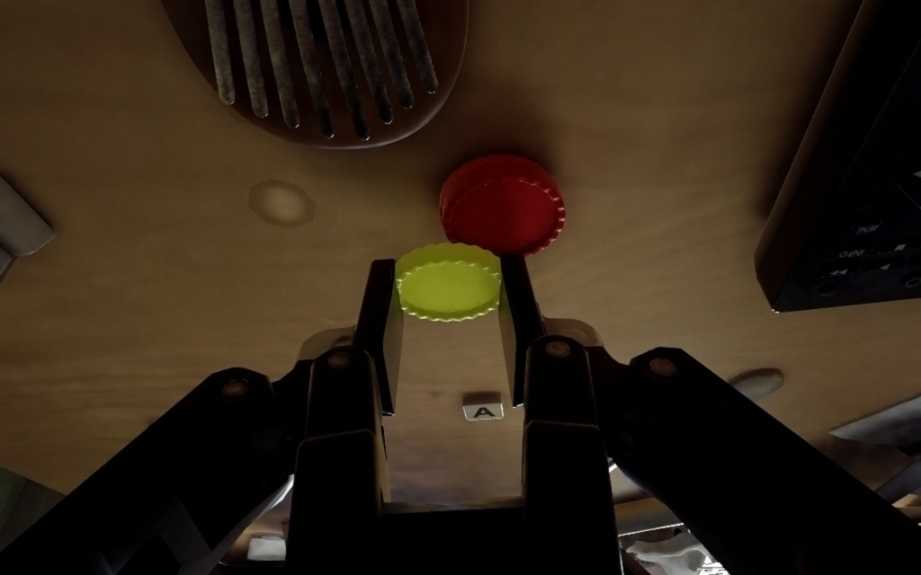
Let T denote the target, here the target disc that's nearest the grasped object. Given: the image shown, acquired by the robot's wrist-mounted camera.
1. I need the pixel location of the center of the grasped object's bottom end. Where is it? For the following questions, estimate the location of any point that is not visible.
(449, 275)

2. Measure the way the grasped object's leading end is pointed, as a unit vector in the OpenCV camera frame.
[-0.04, -0.85, 0.52]

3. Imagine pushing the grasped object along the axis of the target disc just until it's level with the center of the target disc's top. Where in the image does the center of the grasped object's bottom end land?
(448, 261)

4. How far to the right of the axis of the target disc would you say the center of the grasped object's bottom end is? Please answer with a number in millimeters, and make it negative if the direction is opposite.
-15

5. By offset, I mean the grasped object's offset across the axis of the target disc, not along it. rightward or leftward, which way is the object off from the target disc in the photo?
leftward

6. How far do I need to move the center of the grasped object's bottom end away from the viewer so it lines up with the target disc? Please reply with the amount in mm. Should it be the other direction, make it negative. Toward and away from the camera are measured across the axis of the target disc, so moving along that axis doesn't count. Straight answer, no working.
-14

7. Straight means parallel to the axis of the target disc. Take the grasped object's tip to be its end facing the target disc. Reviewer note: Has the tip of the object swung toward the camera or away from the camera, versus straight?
The tip has swung 5.8° toward the camera.

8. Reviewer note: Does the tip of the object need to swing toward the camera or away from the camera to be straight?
The tip needs to swing 5.8° away from the camera.
